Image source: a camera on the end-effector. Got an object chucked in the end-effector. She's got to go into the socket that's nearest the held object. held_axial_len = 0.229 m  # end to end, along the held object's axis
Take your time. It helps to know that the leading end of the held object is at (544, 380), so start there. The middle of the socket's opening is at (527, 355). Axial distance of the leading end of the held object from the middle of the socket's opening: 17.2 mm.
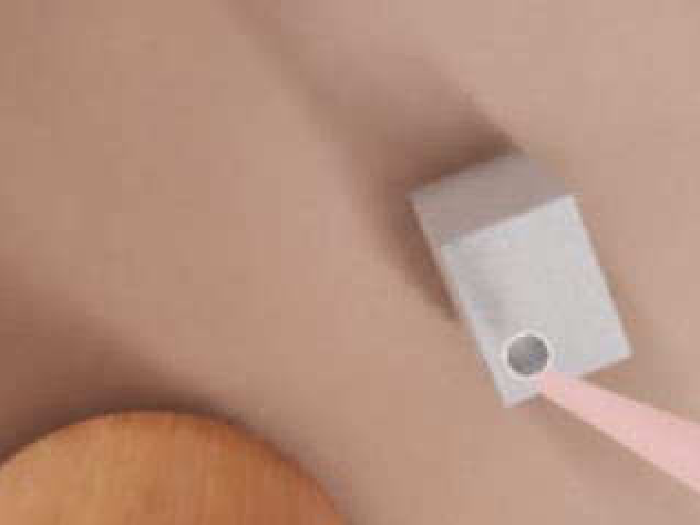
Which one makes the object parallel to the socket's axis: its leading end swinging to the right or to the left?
right
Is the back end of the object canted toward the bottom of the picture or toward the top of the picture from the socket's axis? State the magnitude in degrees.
up, 9 deg
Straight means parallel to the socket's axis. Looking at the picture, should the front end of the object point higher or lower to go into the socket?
higher
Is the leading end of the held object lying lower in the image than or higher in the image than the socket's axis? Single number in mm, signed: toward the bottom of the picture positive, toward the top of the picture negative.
-0.2
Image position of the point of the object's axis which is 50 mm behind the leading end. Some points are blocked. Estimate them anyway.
(622, 419)
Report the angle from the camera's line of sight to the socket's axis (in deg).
16 deg
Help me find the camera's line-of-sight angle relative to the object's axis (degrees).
13 deg
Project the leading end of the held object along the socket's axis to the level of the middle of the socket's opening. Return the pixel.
(527, 354)
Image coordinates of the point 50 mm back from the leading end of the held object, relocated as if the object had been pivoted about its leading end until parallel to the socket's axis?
(605, 476)
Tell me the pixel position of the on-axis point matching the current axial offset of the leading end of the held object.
(544, 381)
